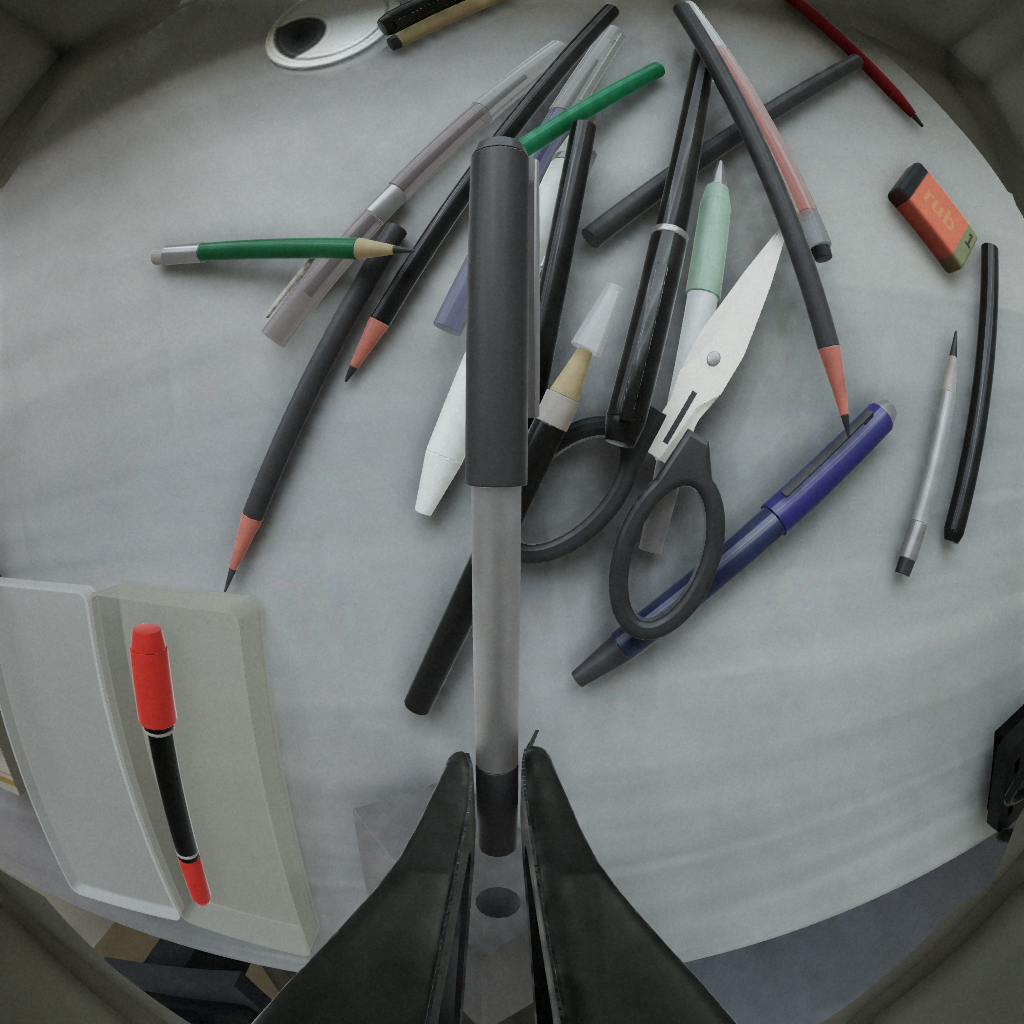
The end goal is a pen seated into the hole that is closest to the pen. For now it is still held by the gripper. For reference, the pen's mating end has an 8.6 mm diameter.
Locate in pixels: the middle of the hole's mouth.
(498, 902)

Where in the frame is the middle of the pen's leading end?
(497, 844)

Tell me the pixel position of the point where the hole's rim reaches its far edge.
(498, 886)

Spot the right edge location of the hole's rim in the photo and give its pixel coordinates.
(521, 902)

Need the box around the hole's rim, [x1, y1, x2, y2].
[475, 887, 520, 917]

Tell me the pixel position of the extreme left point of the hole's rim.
(475, 901)

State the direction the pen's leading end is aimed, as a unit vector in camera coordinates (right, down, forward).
[-0.01, 0.99, 0.15]

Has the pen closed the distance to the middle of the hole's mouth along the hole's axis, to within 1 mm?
no

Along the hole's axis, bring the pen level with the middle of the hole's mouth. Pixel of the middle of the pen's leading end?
(497, 913)

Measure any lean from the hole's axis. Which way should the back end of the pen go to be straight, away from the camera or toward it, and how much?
Away from the camera, 3.2 degrees.

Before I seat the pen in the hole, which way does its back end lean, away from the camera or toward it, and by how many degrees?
Toward the camera, by 3.2 degrees.

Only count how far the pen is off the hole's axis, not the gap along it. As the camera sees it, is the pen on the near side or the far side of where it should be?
the near side

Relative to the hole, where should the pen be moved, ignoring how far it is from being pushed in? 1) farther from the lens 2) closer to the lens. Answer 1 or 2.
1

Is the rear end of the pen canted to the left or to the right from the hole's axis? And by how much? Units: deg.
0.9° left

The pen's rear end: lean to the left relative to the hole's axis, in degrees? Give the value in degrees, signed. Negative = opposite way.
0.9
